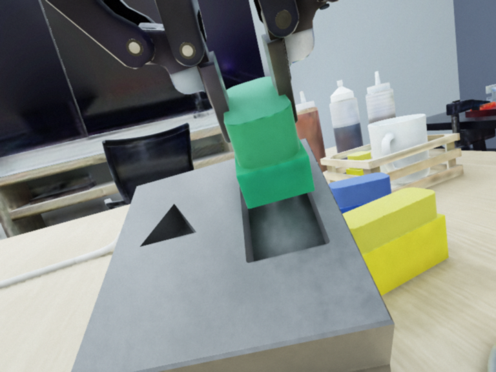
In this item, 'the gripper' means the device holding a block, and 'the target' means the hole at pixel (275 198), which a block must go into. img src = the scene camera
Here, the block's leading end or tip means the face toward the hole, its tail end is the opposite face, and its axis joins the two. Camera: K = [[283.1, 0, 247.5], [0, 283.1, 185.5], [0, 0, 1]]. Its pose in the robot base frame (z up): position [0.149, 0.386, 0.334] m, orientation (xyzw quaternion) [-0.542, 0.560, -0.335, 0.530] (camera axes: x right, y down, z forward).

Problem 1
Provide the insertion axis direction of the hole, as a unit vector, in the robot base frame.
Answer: [0.45, 0.00, -0.89]

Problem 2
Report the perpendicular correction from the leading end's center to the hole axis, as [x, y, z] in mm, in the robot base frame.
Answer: [-17.9, -0.2, -9.1]

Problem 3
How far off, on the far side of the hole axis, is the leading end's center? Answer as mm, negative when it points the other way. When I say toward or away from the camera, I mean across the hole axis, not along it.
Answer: +20

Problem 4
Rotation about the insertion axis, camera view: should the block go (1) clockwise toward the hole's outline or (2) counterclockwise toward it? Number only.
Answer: 1

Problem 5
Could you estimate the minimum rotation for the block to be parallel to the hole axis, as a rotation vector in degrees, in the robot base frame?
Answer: [0, -6, 0]

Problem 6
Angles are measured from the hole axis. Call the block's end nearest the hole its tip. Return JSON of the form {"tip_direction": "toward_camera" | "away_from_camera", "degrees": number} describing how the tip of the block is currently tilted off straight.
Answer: {"tip_direction": "toward_camera", "degrees": 6}

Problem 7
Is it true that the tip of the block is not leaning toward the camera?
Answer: No

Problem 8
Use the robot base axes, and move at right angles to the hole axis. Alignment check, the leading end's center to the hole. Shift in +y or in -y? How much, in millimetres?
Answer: 0 mm

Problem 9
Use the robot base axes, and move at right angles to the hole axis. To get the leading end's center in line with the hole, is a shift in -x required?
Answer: yes
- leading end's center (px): (271, 166)
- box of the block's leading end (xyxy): [240, 134, 315, 209]
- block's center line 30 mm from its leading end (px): (256, 114)
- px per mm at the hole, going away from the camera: 1.4
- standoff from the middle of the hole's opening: 6 mm
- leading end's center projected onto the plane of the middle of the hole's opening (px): (273, 173)
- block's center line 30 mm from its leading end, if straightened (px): (257, 117)
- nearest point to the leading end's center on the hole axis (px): (272, 190)
